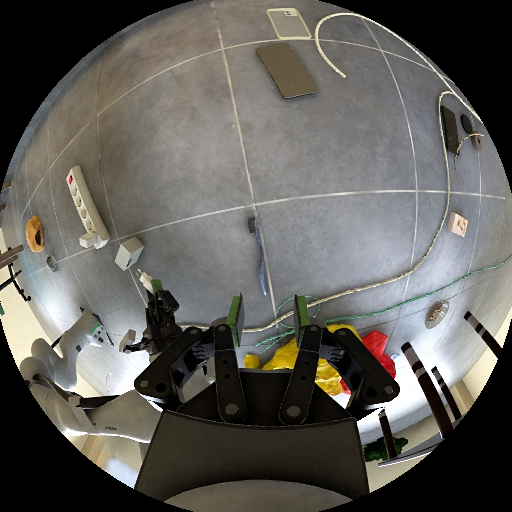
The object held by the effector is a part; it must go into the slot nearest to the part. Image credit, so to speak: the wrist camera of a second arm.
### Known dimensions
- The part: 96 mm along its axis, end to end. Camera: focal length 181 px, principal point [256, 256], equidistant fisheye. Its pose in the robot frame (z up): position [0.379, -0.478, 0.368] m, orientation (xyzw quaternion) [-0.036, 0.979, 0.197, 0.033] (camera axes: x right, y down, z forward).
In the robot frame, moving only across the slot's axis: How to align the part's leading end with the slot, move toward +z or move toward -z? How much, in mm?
Unclear from this view: somewhere between 14 mm -z and 1 mm +z. A closer look or another angle would help.

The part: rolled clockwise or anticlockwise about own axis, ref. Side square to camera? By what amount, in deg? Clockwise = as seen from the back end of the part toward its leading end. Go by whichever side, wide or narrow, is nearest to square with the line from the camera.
Can't tell exactly from this view: probably between 68 degrees clockwise and 29 degrees clockwise. A closer look or another angle would help.

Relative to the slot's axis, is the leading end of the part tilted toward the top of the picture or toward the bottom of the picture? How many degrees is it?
up, 1 degree

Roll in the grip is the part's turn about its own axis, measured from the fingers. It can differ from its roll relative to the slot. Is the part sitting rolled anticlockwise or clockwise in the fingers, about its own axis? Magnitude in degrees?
Unclear from this view: somewhere between 28 degrees clockwise and 12 degrees anticlockwise. I'd look again from closer, or from another side.

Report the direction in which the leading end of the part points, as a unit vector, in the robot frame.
[0.76, -0.65, -0.01]

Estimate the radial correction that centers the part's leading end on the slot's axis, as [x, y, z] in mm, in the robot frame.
[2.6, 3.2, -3.9]
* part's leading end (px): [137, 271]
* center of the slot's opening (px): [128, 262]
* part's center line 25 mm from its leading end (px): [143, 277]
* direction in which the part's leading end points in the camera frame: [-0.72, -0.67, -0.20]

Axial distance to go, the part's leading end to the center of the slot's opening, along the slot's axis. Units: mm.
Hard to tell at this size: about 1 to 52 mm. A closer look would settle it.
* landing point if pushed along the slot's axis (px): [128, 262]
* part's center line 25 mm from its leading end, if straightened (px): [144, 277]
